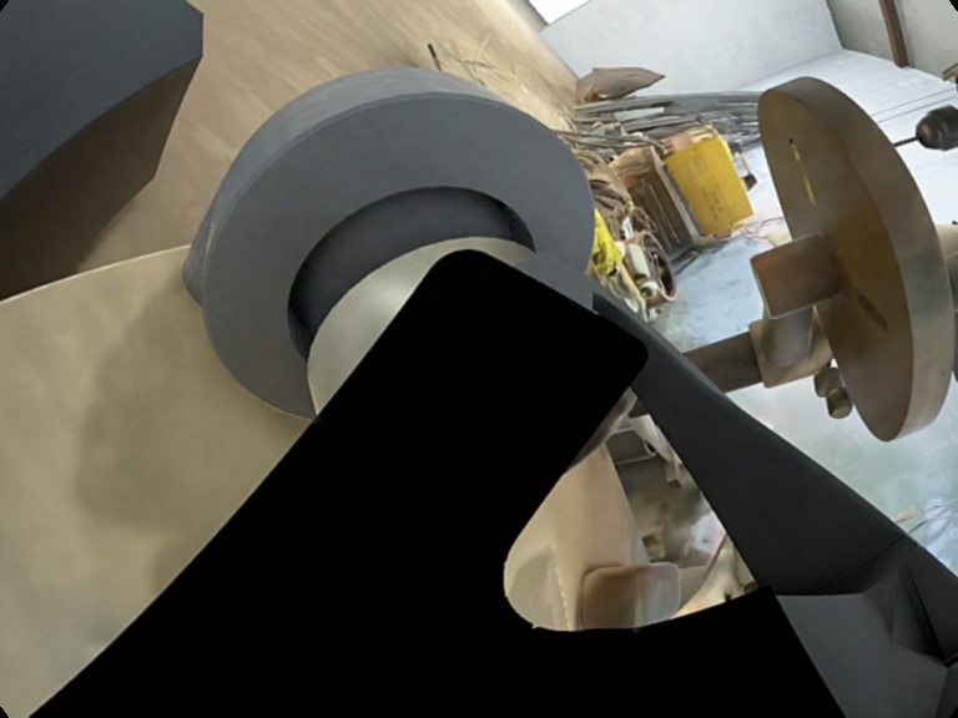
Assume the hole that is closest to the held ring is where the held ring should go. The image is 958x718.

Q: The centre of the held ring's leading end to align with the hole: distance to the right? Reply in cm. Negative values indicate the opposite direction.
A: 0.00
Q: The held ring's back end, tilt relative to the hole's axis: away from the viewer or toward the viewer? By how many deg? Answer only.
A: 1 deg away
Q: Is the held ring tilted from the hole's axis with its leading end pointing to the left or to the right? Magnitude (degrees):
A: 2 deg left
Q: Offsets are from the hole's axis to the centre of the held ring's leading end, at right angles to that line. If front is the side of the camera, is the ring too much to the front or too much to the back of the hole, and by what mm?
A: Too much to the back, 2.5 mm.
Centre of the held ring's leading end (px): (441, 350)
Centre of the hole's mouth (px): (419, 305)
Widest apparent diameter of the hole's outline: 261 px
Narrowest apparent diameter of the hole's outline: 186 px
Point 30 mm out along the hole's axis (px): (473, 417)
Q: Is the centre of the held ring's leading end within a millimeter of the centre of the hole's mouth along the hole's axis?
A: No
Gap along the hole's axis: 1.17 cm
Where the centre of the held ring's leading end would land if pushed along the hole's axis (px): (423, 312)
